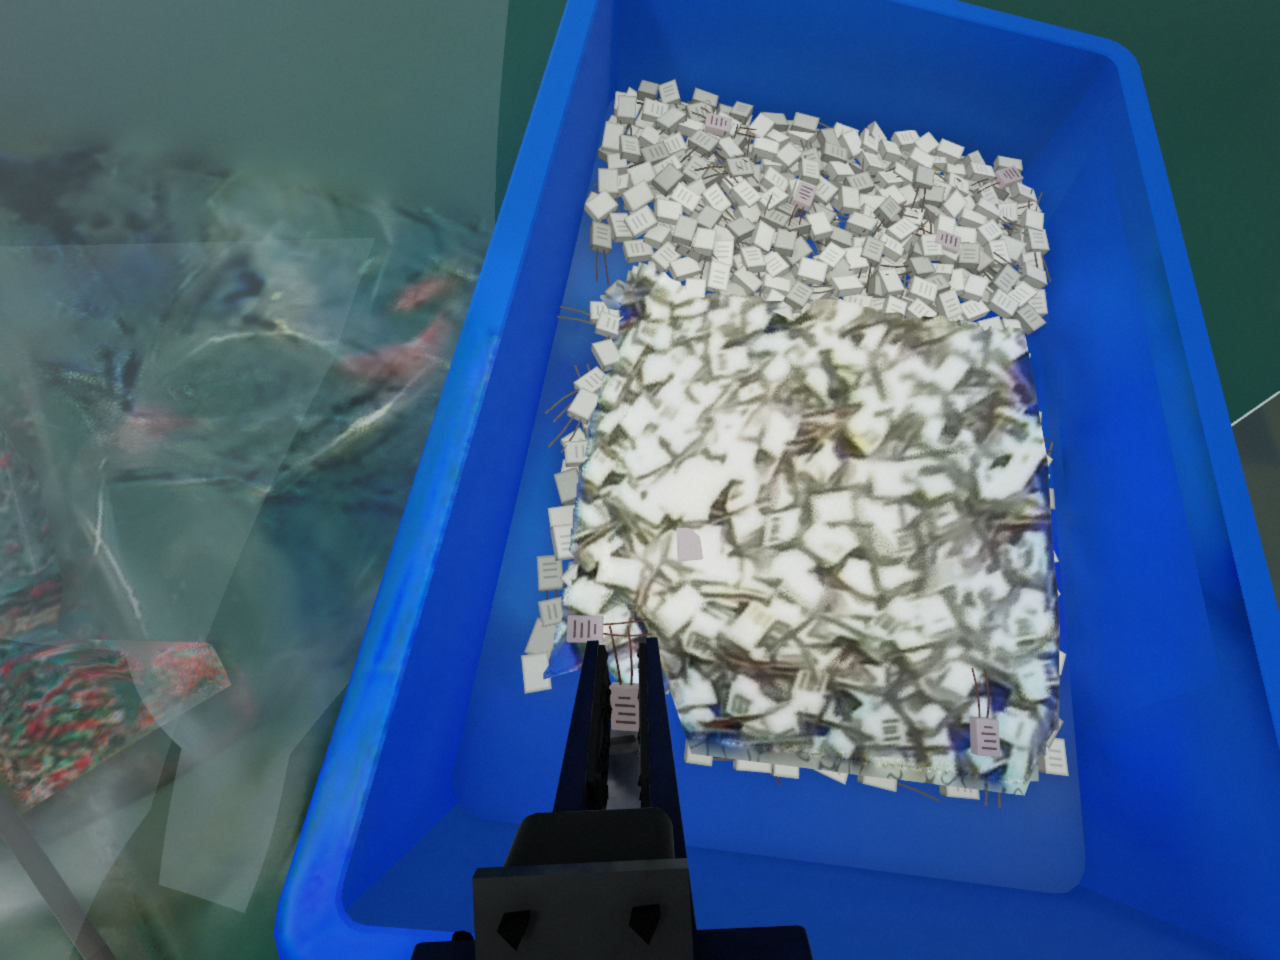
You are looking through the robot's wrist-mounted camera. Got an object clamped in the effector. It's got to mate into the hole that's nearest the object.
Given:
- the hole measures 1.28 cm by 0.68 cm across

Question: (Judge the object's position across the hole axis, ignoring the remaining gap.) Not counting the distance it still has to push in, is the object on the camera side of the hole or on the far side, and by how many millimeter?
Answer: On the far side, 2 mm.
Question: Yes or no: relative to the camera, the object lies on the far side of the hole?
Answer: Yes
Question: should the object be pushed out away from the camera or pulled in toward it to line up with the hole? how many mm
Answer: pulled in toward the camera, 2 mm
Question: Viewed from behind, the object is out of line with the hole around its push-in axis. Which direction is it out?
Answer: Clockwise
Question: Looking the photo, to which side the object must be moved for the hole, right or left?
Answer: Left
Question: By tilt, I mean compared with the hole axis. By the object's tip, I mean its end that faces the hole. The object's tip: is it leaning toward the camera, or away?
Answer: away
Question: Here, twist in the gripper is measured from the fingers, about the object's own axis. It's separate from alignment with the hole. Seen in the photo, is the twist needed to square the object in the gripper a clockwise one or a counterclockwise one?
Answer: It's a counterclockwise twist.
